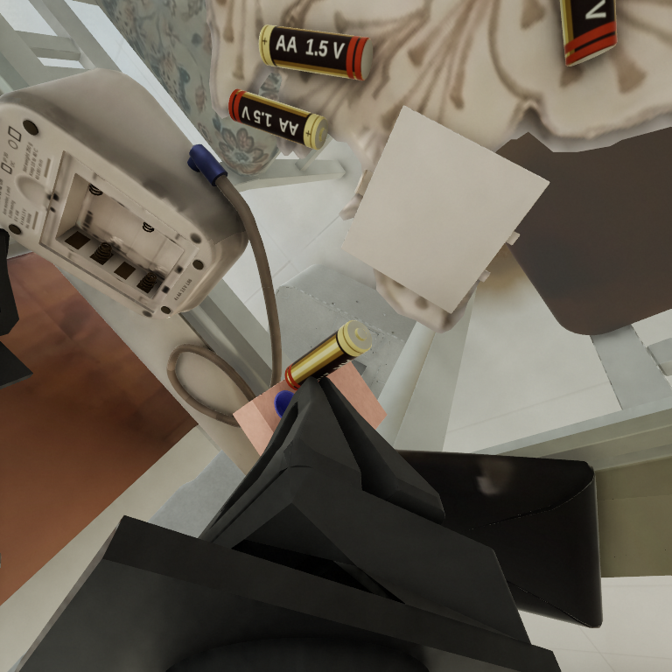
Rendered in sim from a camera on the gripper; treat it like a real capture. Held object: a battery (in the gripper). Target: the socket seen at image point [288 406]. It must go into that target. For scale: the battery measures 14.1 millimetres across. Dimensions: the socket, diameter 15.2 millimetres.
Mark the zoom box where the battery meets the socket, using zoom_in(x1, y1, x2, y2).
zoom_in(220, 310, 360, 450)
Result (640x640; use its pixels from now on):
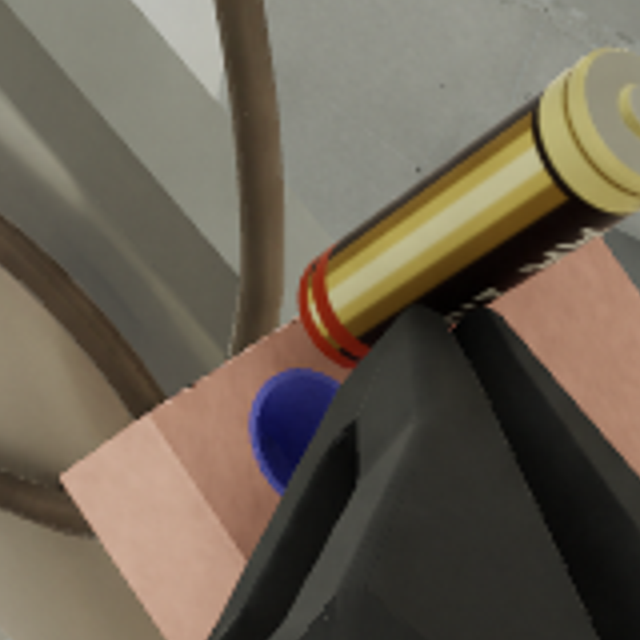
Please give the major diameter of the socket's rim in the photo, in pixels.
136
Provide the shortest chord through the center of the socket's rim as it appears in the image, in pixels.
105
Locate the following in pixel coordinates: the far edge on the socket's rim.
[356, 411]
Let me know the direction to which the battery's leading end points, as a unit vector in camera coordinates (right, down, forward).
[-0.60, 0.44, 0.66]
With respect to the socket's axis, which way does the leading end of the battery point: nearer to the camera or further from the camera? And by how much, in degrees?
5° further
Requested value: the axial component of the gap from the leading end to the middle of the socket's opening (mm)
13
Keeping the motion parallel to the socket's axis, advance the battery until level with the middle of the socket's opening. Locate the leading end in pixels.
[282, 359]
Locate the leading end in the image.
[350, 312]
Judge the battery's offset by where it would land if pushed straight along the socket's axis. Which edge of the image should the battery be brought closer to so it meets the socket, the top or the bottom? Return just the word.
bottom
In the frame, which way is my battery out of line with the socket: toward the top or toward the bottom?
top
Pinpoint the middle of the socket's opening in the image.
[314, 440]
